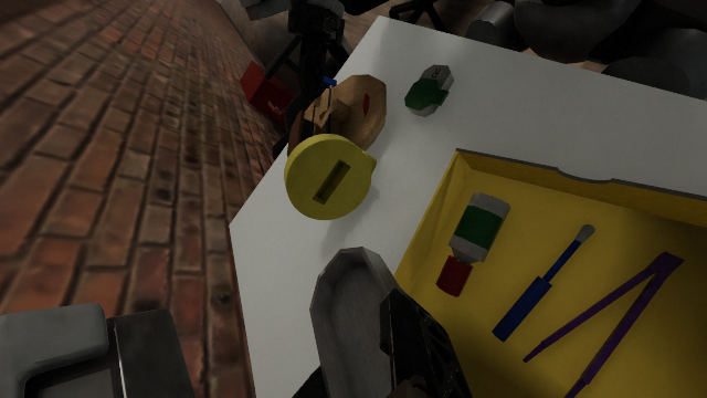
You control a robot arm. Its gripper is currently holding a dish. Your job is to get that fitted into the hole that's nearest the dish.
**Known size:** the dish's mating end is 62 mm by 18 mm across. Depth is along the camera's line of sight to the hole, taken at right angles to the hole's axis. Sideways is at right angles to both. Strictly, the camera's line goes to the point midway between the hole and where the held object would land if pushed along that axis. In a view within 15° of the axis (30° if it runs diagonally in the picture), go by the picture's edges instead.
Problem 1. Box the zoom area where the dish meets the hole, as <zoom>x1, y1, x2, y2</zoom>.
<zoom>120, 18, 500, 398</zoom>
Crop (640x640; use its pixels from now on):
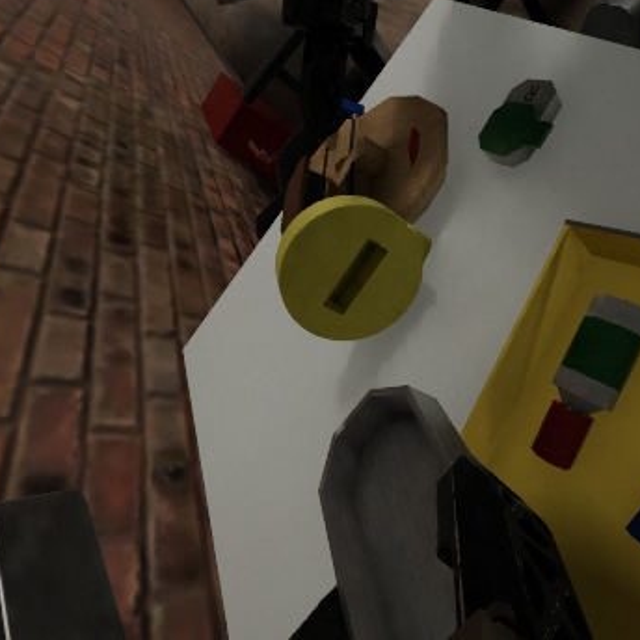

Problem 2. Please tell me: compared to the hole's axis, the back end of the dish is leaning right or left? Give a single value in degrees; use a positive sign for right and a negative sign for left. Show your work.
Leading end at (366, 417)
50 mm back along its center line: (404, 514)
If it were straight, that would be at (405, 513)
The difference has a component of 2.1 px left
At about 2.85 px/mm, that's 2.1 / 2.85 = 0.7 mm
Its back end leans asin(0.7 / 50) = 1° that way, so its leading end points right
So: -1

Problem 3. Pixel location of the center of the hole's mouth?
(355, 278)

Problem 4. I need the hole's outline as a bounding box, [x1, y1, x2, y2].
[322, 238, 388, 315]

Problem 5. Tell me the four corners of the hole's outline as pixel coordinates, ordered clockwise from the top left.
(369, 238), (388, 251), (342, 315), (322, 305)

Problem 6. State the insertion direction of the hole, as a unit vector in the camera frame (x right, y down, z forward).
[-0.34, -0.45, 0.82]

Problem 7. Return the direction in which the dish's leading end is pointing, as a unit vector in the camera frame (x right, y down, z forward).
[-0.32, -0.46, 0.83]

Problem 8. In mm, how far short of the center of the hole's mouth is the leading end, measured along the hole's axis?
Hard to tell at this size: roughly 119 to 151 mm. A closer look would settle it.

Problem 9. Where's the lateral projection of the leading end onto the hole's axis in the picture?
(434, 399)

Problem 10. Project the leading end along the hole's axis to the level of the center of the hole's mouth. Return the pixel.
(311, 285)
